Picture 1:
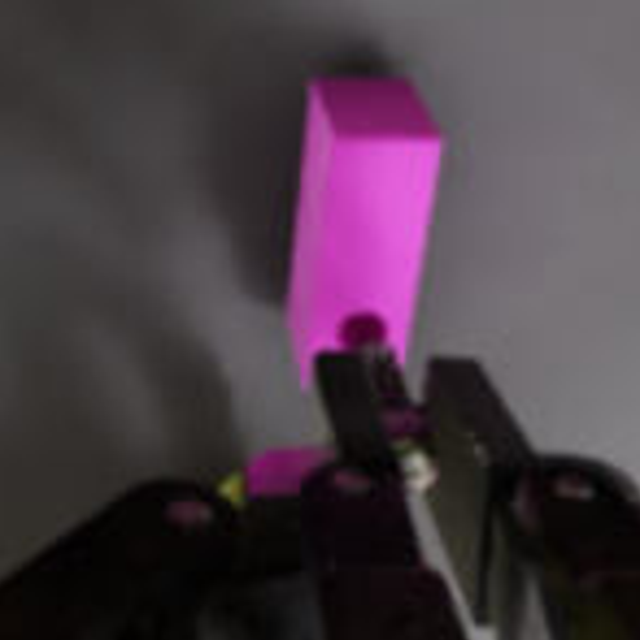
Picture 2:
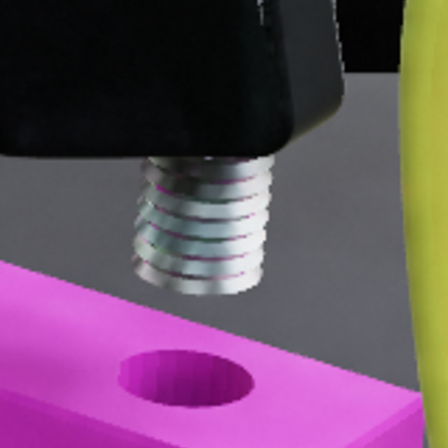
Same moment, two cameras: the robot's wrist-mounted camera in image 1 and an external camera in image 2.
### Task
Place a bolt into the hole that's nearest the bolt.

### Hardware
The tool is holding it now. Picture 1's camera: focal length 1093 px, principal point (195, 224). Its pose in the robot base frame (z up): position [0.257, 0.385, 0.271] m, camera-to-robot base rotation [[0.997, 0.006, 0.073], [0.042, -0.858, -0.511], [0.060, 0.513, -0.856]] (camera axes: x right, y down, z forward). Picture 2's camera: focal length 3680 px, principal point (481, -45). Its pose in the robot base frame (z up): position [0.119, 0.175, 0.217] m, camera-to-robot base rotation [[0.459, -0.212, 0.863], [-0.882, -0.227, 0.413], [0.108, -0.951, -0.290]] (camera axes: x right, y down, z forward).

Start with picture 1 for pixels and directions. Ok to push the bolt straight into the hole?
Yes. It's lined up and straight, so guide it straight in.

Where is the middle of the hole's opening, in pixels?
(362, 332)

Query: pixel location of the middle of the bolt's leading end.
(372, 359)

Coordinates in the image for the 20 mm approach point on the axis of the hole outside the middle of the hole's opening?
(387, 411)

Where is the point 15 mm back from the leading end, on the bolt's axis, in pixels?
(389, 423)

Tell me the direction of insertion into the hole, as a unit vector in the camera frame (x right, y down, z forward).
[-0.06, -0.51, 0.86]

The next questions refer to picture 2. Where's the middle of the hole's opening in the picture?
(184, 378)

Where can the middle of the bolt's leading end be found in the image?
(196, 267)

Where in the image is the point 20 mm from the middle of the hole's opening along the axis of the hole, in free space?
(212, 68)

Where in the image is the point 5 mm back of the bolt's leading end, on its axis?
(204, 191)

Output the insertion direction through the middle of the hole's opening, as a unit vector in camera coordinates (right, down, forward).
[-0.11, 0.95, 0.29]

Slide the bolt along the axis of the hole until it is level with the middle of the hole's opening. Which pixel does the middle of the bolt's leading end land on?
(186, 378)

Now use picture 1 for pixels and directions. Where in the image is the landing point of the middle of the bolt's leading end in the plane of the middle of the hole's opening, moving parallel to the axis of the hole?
(363, 333)
